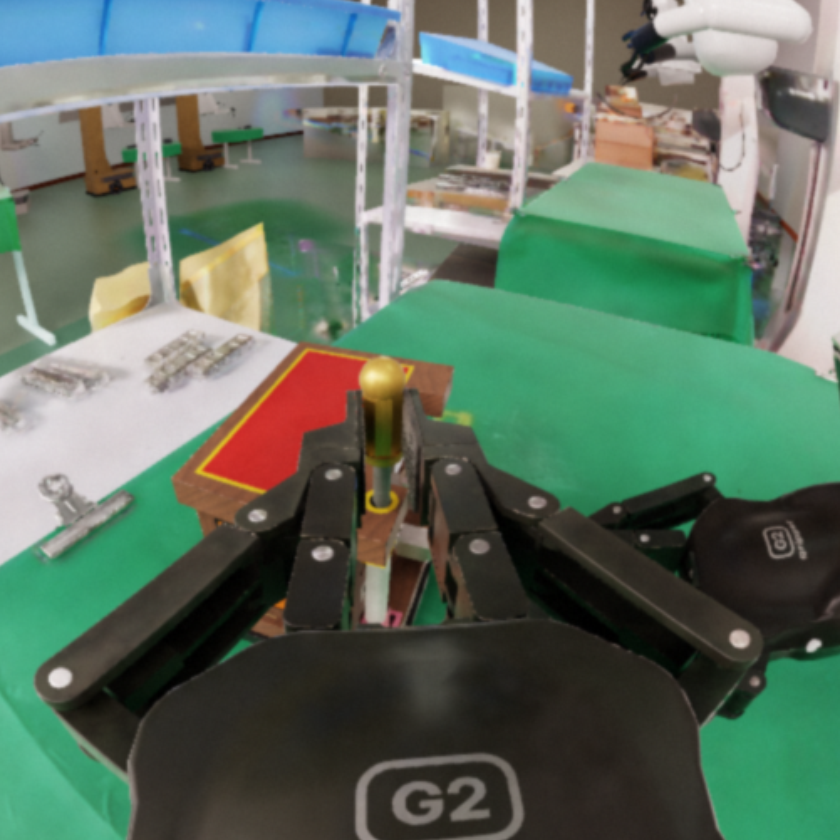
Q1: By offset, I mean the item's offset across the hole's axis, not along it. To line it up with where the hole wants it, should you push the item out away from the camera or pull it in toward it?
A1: Push out

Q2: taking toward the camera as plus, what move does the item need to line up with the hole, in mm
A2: -4 mm

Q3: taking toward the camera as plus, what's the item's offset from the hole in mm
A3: +4 mm
